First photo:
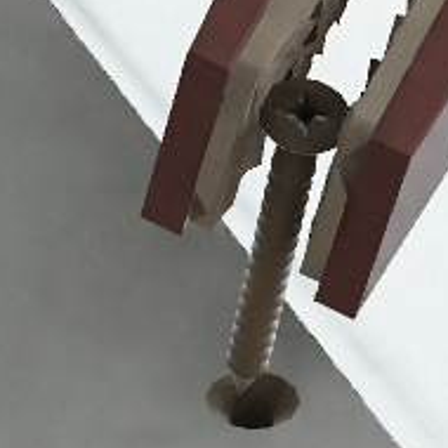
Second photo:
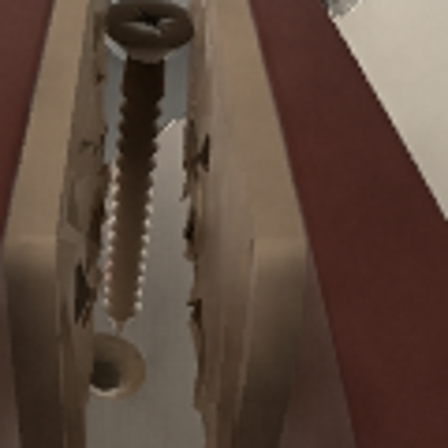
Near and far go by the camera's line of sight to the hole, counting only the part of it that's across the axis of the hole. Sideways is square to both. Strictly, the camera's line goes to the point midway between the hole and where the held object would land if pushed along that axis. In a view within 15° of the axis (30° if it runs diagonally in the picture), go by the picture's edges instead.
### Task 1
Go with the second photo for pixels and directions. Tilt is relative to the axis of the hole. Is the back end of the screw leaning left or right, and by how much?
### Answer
Left, 14°
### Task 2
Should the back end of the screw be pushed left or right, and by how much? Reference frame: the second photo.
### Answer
Right, 14°
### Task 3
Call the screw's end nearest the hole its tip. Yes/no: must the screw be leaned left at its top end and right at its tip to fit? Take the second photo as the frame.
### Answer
no
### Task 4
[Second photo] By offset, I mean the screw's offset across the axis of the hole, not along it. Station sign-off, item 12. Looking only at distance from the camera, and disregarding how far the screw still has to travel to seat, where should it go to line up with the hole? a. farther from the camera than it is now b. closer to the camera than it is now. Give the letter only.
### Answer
b
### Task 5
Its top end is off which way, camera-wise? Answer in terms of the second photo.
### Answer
Away from the camera.
